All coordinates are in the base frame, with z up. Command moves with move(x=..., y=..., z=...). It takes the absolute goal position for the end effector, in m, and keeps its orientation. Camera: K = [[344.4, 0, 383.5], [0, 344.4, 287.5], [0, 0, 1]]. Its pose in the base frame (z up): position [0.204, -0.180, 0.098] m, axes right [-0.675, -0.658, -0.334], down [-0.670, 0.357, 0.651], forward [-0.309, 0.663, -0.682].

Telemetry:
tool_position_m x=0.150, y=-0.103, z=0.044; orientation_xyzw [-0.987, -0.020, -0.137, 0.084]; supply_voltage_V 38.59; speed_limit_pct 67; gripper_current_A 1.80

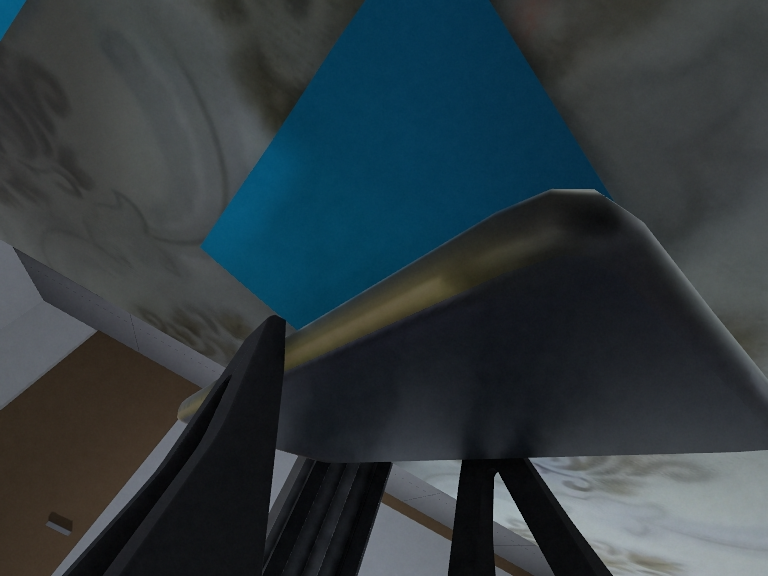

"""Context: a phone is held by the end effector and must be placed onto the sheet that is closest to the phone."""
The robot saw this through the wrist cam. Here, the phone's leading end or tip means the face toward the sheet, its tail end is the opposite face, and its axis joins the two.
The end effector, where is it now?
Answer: x=0.150, y=-0.103, z=0.044

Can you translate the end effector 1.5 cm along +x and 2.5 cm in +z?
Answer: move(x=0.165, y=-0.103, z=0.069)

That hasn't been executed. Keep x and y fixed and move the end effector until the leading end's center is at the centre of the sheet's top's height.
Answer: move(x=0.150, y=-0.103, z=-0.001)
